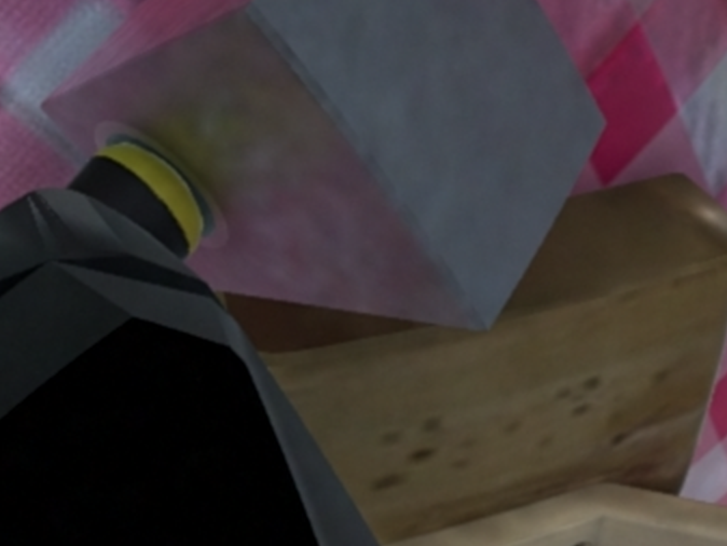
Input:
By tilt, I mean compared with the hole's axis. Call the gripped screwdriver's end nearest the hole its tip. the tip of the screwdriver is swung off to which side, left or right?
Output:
right
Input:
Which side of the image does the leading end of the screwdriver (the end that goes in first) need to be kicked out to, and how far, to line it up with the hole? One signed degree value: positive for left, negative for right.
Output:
3°
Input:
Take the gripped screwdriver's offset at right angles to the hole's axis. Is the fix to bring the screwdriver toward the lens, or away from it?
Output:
Away from the lens, 4.0 mm.
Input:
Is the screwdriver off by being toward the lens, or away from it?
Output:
Toward the lens, 4.0 mm.
